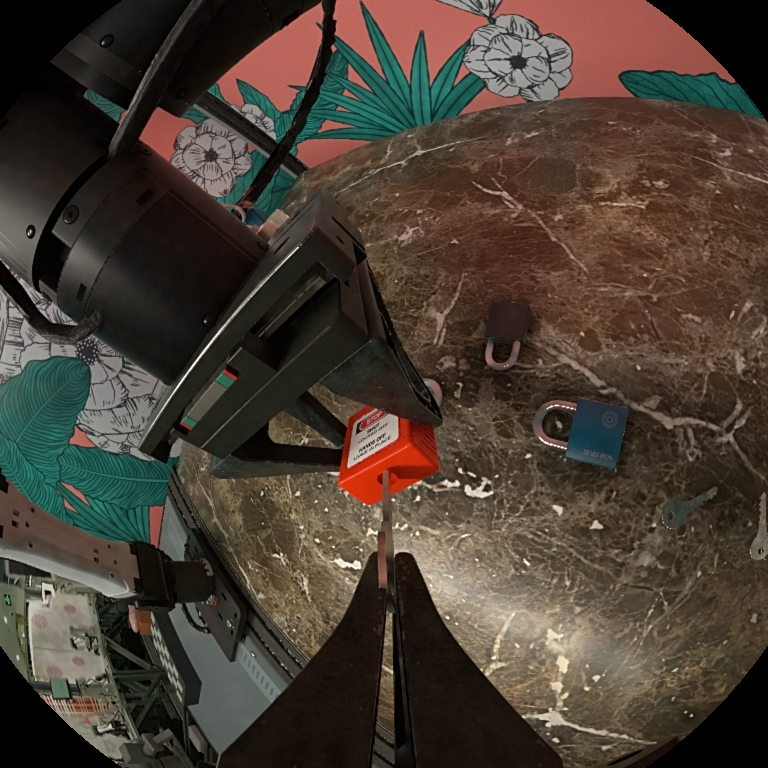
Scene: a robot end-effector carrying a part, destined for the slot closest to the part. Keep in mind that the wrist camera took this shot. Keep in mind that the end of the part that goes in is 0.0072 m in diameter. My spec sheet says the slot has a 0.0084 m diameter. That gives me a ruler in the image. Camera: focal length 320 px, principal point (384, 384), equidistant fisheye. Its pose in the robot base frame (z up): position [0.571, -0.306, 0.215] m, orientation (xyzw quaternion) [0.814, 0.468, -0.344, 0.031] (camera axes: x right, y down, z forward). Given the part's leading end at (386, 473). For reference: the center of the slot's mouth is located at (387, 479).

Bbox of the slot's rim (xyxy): [376, 472, 397, 485]
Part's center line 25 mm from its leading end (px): (387, 521)
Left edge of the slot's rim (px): (376, 478)
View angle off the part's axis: 41°
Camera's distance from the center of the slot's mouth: 13.0 cm
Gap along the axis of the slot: 1.3 mm
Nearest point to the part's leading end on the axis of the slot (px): (387, 481)
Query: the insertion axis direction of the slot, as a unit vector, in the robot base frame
[-0.86, 0.00, -0.51]
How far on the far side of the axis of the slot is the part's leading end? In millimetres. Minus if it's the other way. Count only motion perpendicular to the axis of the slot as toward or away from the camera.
-5.0
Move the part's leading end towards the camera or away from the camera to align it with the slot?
Away
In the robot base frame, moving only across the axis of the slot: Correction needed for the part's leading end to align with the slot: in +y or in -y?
-y
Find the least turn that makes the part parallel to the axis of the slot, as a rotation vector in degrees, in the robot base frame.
[3, 5, -5]
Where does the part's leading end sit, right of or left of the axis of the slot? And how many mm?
0.2 mm left
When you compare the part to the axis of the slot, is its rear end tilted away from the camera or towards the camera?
Towards
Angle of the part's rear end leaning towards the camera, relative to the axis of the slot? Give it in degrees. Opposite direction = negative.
+7
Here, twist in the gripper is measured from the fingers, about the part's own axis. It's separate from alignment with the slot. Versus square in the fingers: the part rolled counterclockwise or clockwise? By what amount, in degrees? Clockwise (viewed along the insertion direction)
11° counterclockwise
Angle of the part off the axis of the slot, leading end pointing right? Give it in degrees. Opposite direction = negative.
-1
